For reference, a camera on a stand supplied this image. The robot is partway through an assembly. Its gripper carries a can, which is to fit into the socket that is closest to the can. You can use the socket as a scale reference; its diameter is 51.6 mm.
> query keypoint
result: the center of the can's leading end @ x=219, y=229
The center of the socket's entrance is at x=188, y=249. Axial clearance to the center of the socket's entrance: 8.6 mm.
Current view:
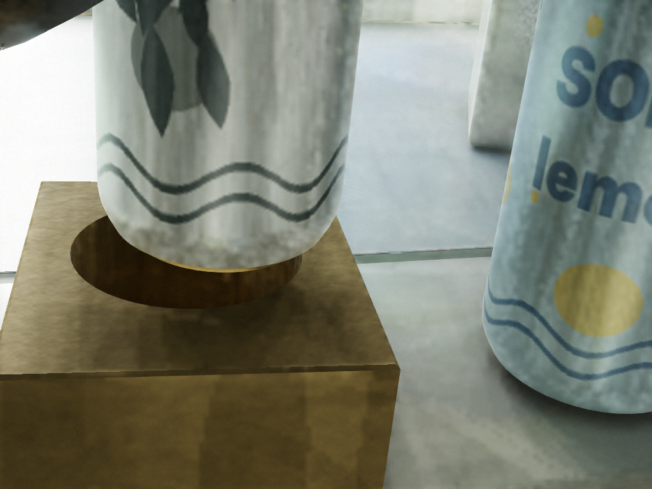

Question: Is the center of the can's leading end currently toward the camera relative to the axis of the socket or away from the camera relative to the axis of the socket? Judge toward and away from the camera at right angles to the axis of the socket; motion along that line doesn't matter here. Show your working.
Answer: Bottom at x=219, y=229, socket at x=188, y=249
Gap along the axis ≈ 8.6 mm
Pushed straight in, it lands at x=218, y=264
Its miss has a component of 14.6 px toward the camera
Scale that way ≈ 2.1 px/mm
Offset = 14.6 / 2.1 = 7.0 mm
=> Toward
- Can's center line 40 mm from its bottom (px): x=227, y=48
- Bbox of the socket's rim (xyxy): [70, 202, 302, 308]
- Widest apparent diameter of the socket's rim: 232 px
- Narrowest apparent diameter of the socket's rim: 107 px
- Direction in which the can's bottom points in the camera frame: [-0.09, 0.88, 0.46]
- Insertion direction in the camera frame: [-0.09, 0.89, 0.45]
